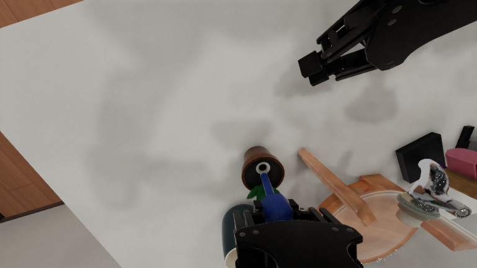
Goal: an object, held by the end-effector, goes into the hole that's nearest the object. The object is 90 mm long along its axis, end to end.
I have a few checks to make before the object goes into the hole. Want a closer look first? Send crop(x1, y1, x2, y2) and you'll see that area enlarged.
crop(220, 100, 320, 200)
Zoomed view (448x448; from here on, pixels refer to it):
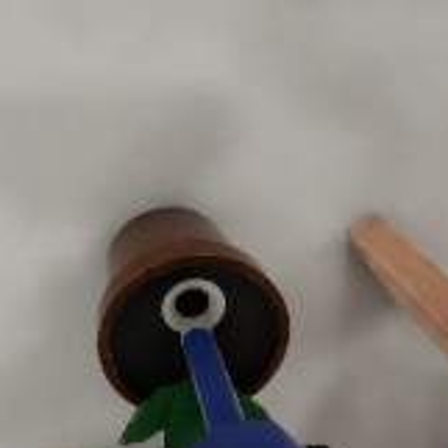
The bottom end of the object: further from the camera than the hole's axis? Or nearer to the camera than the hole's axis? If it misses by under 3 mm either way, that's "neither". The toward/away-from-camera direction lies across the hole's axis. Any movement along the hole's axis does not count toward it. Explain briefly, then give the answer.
Leading end at (193, 329), hole at (193, 307)
Gap along the axis ≈ 3.1 mm
Pushed straight in, it lands at (191, 323)
Its miss has a component of 15.2 px further from the camera
Scale that way ≈ 2.43 px/mm
Offset = 15.2 / 2.43 = 6.3 mm
Final answer: further
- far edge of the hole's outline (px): (199, 324)
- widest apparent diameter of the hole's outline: 44 px
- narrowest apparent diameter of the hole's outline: 37 px
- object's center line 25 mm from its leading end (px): (209, 374)
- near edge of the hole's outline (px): (187, 289)
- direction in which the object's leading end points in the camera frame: [-0.04, -0.32, 0.95]
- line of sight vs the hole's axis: 35°
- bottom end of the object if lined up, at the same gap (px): (195, 312)
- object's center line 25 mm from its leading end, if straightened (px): (210, 376)
